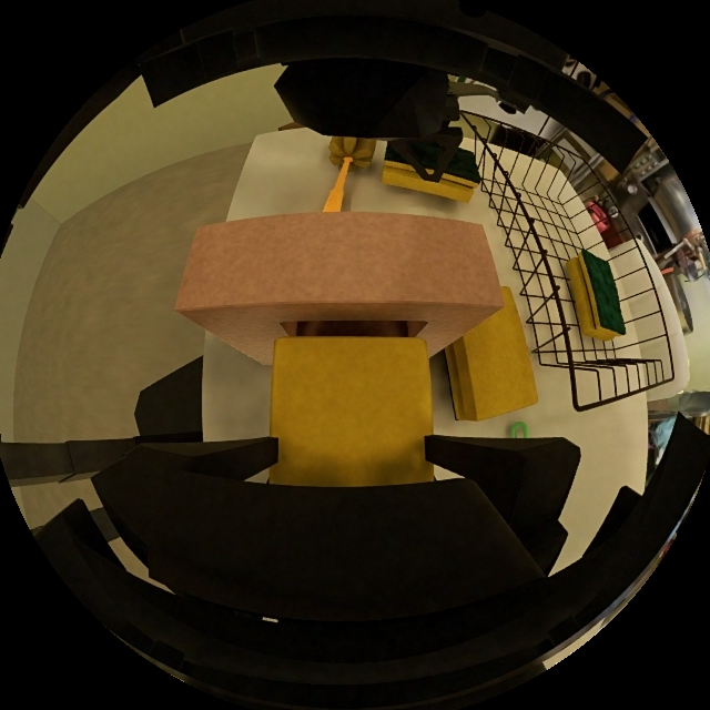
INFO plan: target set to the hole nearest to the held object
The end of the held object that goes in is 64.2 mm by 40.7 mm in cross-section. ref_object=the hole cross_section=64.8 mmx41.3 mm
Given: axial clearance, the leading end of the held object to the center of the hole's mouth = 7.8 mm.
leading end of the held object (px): (350, 349)
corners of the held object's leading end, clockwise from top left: (274, 334), (425, 334), (405, 360), (293, 360)
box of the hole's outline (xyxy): [278, 321, 429, 345]
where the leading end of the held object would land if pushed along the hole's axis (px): (350, 333)

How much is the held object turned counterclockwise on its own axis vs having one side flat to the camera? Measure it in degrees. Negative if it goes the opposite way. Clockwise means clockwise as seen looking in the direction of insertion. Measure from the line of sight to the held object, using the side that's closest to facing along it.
-1
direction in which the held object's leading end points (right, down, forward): [-0.01, -0.96, 0.29]
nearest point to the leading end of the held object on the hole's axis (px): (353, 350)
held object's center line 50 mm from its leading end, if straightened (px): (351, 455)

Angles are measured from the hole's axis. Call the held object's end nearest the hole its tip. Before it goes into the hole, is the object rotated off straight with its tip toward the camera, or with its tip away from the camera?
It's rotated with its tip away from the camera.

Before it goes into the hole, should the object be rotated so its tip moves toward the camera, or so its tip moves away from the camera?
It should be rotated so its tip moves toward the camera.
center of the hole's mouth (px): (353, 334)
